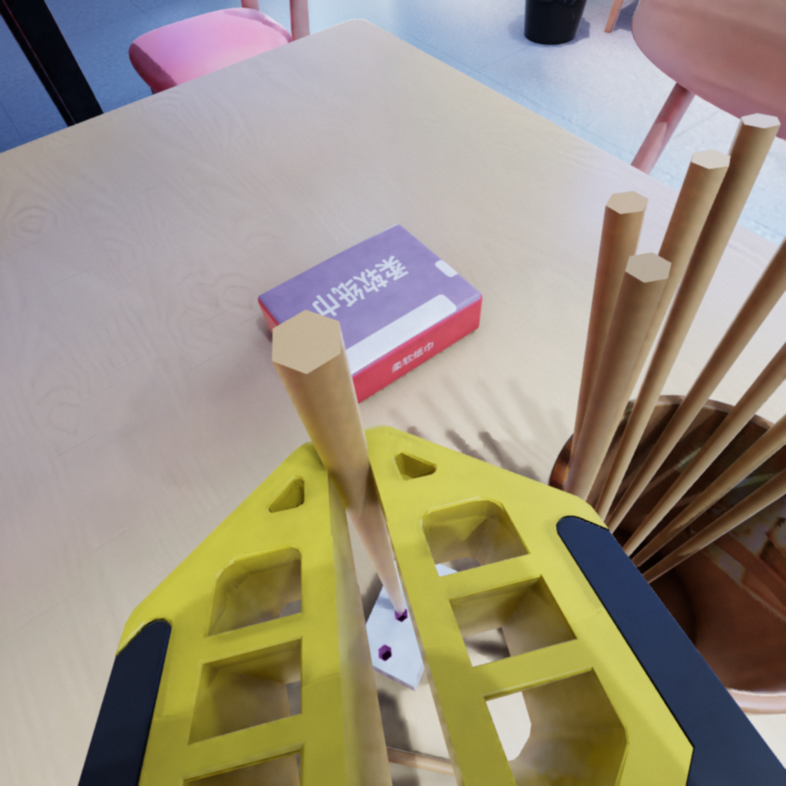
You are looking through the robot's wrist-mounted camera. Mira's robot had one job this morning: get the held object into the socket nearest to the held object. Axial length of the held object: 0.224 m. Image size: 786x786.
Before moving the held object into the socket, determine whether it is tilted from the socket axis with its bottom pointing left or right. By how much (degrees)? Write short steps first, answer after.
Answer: Bottom at (400,608)
50 mm back along its center line: (395,593)
If it were straight, that would be at (394,583)
The difference has a component of 0.9 px right
At about 2.53 px/mm, that's 0.9 / 2.53 = 0.4 mm
Its rear end leans asin(0.4 / 50) = 0° that way
So: 0°
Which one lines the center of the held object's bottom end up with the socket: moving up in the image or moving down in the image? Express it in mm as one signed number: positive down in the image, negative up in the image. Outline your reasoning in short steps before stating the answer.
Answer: Bottom at (400,608), socket at (401,614)
Gap along the axis ≈ 2.2 mm
Pushed straight in, it lands at (400,609)
Its miss has a component of 4.7 px up in the image
Scale that way ≈ 2.23 px/mm
Offset = 4.7 / 2.23 = 2.1 mm
So: 2.1
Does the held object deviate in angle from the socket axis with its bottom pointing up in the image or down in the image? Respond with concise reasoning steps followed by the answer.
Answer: Bottom at (400,608)
50 mm back along its center line: (395,593)
If it were straight, that would be at (394,583)
The difference has a component of 10.1 px down in the image
At about 2.64 px/mm, that's 10.1 / 2.64 = 3.8 mm
Its rear end leans asin(3.8 / 50) = 4° that way, so its bottom points up in the image
So: Up
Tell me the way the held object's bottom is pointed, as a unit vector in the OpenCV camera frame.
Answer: [0.05, 0.48, 0.87]
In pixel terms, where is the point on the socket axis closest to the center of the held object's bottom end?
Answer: (400,613)
